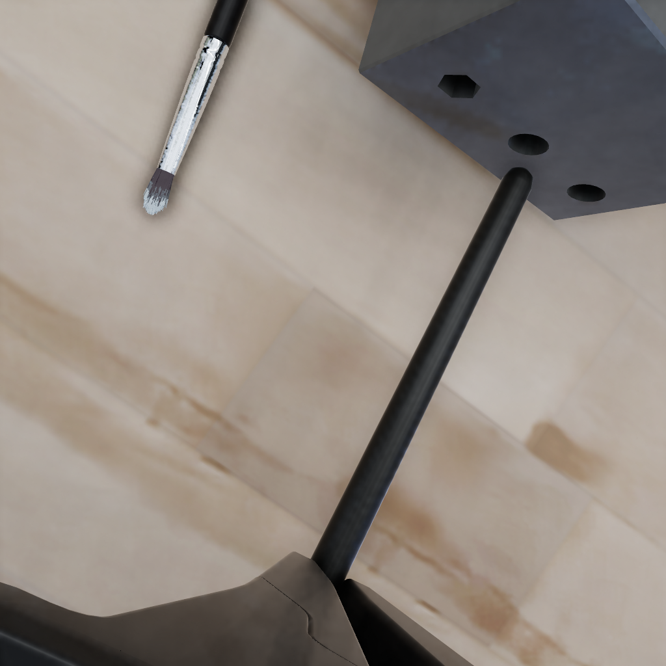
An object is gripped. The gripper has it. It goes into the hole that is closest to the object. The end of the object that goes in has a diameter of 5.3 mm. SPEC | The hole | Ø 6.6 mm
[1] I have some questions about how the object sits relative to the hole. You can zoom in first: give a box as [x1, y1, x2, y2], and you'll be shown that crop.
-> [310, 100, 620, 410]
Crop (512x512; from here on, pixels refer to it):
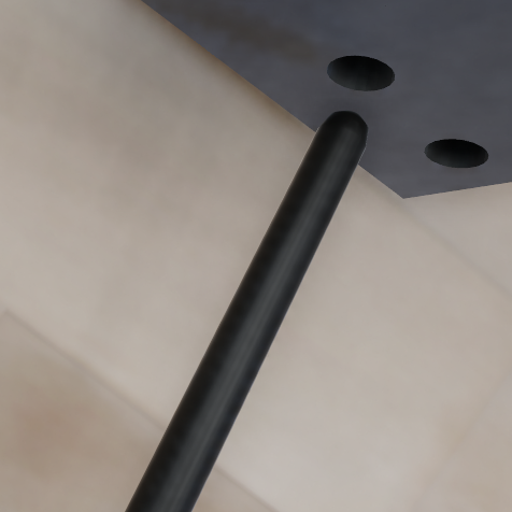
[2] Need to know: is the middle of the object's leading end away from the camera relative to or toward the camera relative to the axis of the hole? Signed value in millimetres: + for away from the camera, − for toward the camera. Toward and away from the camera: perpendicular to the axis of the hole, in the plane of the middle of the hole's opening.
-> -0.1
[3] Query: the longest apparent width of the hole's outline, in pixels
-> 68 px
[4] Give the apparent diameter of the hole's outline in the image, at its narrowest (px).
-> 35 px
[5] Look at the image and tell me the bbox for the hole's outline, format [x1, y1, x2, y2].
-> [326, 55, 394, 91]
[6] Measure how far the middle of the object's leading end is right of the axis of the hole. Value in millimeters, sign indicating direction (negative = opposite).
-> 0.1
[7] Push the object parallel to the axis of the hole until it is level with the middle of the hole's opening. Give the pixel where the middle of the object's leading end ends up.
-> [361, 73]
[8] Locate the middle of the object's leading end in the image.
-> [352, 115]
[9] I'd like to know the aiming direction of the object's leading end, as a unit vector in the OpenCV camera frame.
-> [0.45, -0.89, 0.10]
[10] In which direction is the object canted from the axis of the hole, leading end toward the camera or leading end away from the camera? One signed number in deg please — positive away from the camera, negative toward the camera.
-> -4
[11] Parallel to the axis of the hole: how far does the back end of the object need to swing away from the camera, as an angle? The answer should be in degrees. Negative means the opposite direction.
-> -4
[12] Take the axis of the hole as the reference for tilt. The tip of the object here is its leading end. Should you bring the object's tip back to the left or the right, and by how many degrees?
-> The left, 13°
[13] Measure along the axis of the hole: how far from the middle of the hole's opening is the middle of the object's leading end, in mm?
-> 4.6 mm
